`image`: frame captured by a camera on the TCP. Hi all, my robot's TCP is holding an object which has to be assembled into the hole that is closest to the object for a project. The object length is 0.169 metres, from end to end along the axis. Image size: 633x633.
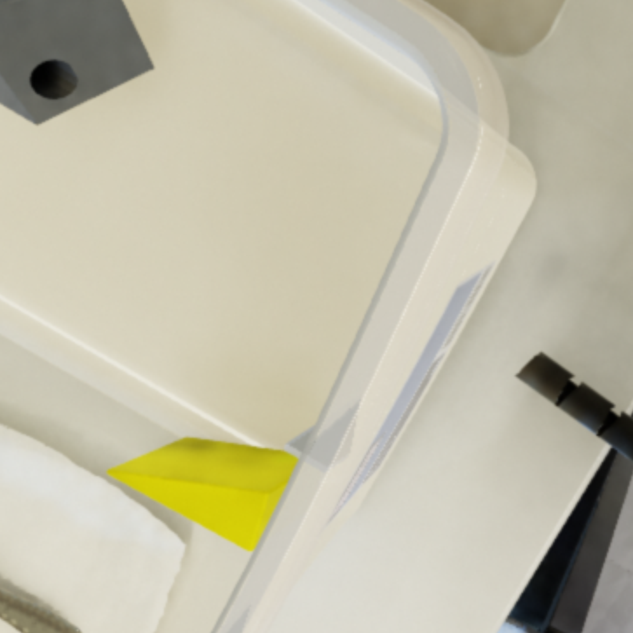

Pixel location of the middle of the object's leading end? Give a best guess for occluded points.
(526, 362)
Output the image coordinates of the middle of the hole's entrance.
(55, 80)
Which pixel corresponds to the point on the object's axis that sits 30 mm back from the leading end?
(606, 420)
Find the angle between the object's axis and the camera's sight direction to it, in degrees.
81 degrees
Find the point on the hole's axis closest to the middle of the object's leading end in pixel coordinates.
(526, 362)
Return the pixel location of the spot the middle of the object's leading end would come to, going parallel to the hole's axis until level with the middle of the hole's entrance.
(54, 78)
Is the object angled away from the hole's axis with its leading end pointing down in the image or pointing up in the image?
Up
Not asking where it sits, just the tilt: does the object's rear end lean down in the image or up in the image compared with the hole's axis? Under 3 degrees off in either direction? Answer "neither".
Down
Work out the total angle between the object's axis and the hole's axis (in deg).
5 degrees
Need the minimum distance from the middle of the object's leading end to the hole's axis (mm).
0 mm
